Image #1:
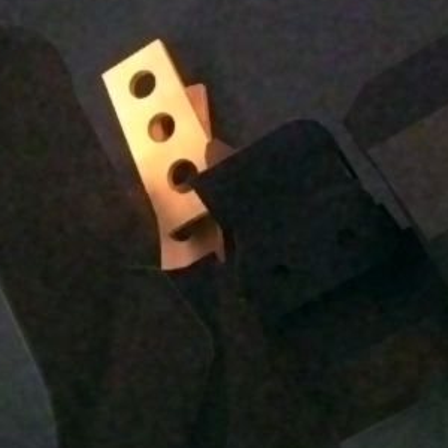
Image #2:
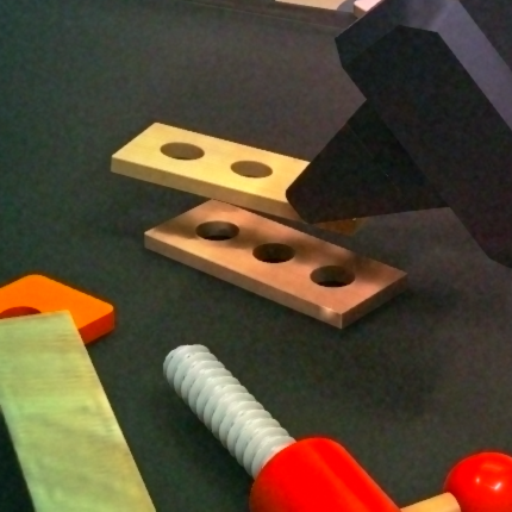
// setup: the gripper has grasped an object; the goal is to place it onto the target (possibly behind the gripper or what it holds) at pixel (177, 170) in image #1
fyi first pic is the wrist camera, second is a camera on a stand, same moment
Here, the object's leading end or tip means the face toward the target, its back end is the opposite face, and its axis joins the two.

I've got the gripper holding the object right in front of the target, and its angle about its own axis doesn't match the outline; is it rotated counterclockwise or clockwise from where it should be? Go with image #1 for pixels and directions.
It's rotated 19° counterclockwise from where it should be.
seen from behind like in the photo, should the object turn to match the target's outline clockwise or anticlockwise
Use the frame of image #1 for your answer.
clockwise
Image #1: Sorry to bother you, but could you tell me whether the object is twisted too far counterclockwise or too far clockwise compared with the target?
Counterclockwise
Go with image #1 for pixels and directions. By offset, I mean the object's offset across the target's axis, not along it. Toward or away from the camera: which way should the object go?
Toward the camera
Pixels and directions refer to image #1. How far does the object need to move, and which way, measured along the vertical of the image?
12.1 mm toward the bottom
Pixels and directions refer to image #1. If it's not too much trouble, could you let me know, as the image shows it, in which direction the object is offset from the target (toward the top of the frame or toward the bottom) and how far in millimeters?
Toward the top of the frame, 12.1 mm
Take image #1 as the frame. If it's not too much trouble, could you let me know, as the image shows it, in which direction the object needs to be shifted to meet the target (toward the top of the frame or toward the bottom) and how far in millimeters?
Toward the bottom of the frame, 12.1 mm
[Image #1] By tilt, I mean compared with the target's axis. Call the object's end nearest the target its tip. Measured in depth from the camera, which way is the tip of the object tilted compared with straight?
Away from the camera
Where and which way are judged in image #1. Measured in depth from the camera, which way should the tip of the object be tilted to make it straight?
Toward the camera
